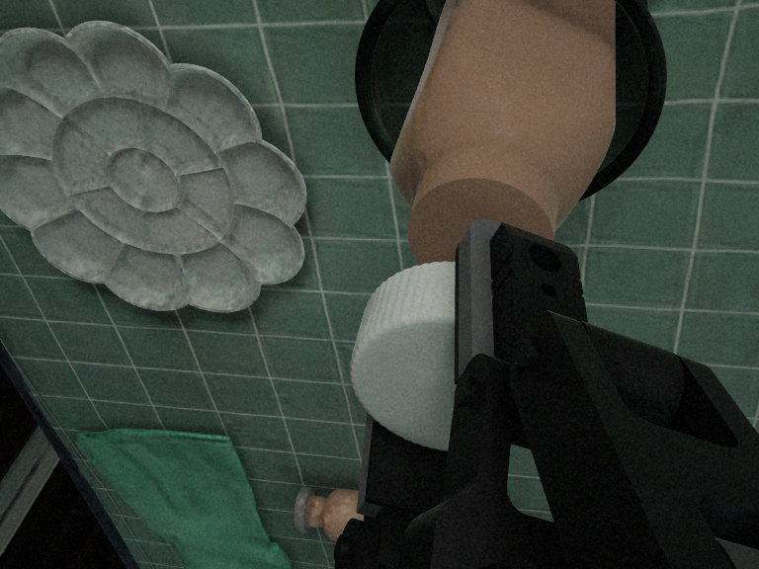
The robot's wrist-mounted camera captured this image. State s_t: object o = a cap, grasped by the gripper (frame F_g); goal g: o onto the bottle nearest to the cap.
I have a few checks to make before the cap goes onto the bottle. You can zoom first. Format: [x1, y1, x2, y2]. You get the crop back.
[340, 120, 690, 470]
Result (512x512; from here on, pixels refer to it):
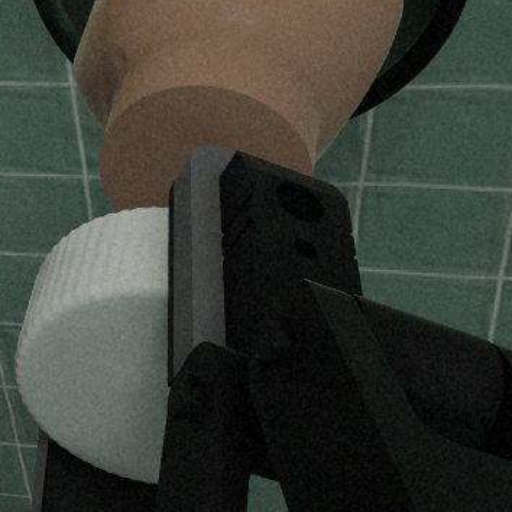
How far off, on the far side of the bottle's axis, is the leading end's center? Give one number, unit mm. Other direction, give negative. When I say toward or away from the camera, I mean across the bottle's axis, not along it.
2.1
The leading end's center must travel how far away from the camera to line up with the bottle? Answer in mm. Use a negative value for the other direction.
-2.1
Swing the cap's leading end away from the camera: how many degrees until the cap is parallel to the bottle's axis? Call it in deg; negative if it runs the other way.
-1
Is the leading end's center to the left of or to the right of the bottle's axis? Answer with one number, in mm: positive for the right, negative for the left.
-0.5
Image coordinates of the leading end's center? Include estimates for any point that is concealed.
[173, 315]
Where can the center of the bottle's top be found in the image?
[203, 174]
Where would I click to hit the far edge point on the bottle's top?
[188, 252]
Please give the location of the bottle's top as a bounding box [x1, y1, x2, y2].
[98, 85, 314, 254]
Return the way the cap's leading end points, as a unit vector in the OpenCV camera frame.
[0.20, -0.65, 0.73]
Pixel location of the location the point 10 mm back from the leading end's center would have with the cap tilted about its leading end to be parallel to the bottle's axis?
[163, 366]
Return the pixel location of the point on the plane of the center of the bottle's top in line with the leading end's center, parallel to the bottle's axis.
[199, 184]
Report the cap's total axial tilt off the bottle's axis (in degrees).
1
